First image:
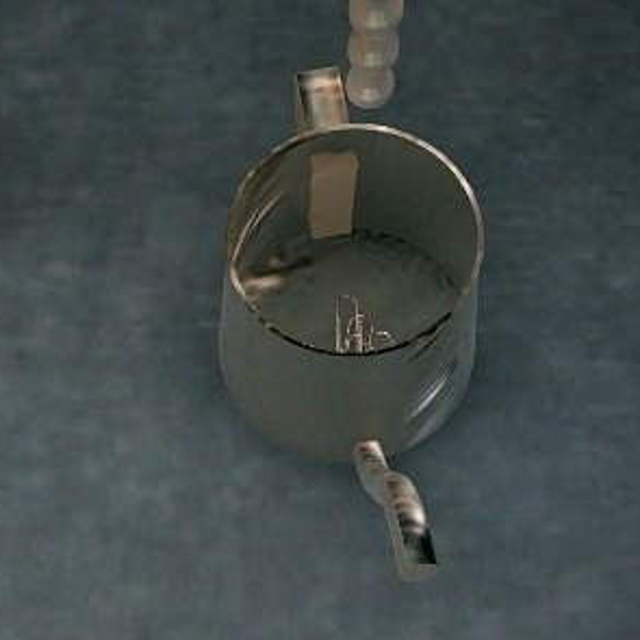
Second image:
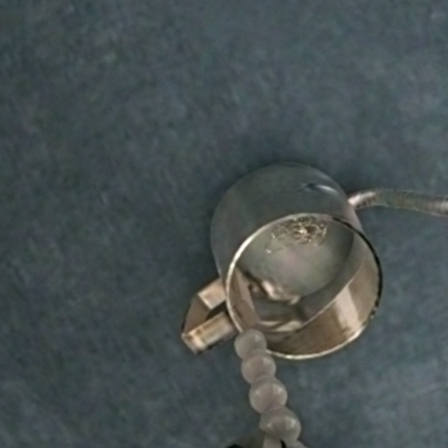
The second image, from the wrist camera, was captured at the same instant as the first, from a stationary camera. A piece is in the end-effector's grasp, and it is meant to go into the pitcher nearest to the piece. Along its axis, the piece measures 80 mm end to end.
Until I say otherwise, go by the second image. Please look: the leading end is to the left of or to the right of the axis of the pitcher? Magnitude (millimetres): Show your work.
Leading end at (249, 342), pitcher at (305, 290)
Gap along the axis ≈ 26.7 mm
Pushed straight in, it lands at (245, 308)
Its miss has a component of 62.8 px left
Scale that way ≈ 2.52 px/mm
Offset = 62.8 / 2.52 = 24.9 mm
Answer: 24.9 mm left
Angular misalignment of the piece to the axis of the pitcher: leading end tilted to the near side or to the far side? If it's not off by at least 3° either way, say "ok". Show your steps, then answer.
Leading end at (249, 342)
50 mm back along its center line: (280, 426)
If it were straight, that would be at (261, 434)
The difference has a component of 2.7 px to the near side
At about 2.86 px/mm, that's 2.7 / 2.86 = 0.9 mm
Its rear end leans asin(0.9 / 50) = 1° that way, so its leading end points to the far side
Answer: ok
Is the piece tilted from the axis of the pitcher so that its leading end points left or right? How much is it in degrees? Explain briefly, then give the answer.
Leading end at (249, 342)
50 mm back along its center line: (280, 426)
If it were straight, that would be at (261, 434)
The difference has a component of 20.6 px right
At about 3.73 px/mm, that's 20.6 / 3.73 = 5.5 mm
Its rear end leans asin(5.5 / 50) = 6° that way, so its leading end points left
Answer: 6° left
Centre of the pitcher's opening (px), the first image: (352, 236)
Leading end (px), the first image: (369, 88)
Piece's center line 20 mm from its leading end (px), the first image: (373, 45)
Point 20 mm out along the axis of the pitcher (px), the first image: (354, 199)
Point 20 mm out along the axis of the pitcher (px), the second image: (314, 312)
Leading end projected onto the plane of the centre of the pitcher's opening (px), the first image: (364, 147)
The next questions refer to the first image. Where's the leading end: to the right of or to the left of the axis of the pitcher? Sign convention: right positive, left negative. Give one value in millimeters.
+1.4
